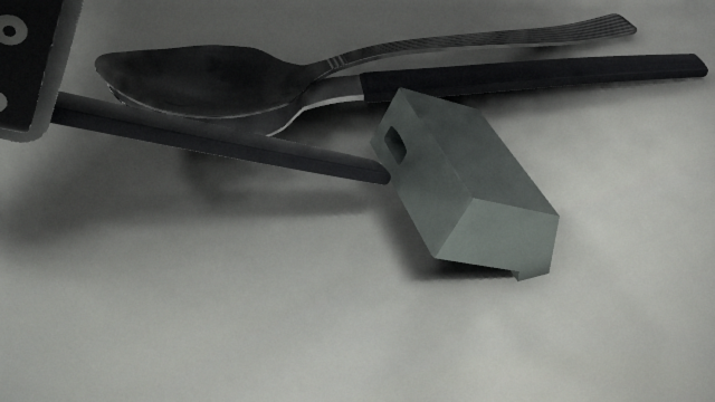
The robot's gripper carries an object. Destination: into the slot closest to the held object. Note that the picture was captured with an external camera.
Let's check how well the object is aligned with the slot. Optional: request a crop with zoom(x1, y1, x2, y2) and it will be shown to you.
zoom(260, 60, 480, 280)
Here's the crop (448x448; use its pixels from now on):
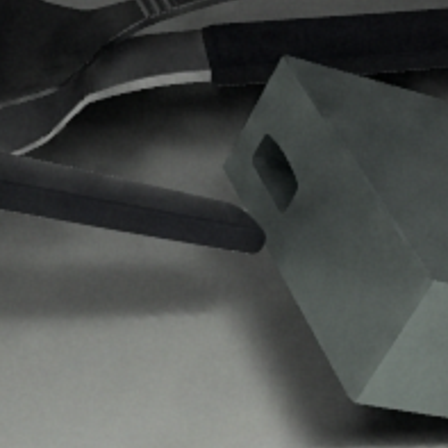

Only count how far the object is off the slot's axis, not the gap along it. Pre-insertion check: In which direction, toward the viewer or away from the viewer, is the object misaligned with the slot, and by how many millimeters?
Away from the viewer, 1 mm

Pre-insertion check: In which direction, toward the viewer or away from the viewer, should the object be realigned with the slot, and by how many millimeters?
Toward the viewer, 1 mm

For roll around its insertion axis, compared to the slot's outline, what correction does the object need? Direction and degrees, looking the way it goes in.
Clockwise 14°

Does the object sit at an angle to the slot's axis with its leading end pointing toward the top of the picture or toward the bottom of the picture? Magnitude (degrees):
0°

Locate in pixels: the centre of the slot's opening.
(275, 171)

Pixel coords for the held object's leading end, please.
(252, 229)

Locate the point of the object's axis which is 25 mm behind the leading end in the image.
(71, 191)

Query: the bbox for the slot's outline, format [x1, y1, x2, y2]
[252, 135, 298, 212]

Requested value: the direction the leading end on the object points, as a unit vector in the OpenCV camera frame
[0.85, 0.16, 0.50]

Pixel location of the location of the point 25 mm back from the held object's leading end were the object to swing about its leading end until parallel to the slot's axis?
(71, 190)

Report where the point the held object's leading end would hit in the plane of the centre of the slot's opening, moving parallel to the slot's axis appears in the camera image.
(258, 230)

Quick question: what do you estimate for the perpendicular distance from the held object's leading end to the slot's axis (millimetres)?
8 mm

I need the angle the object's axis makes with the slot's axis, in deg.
0°
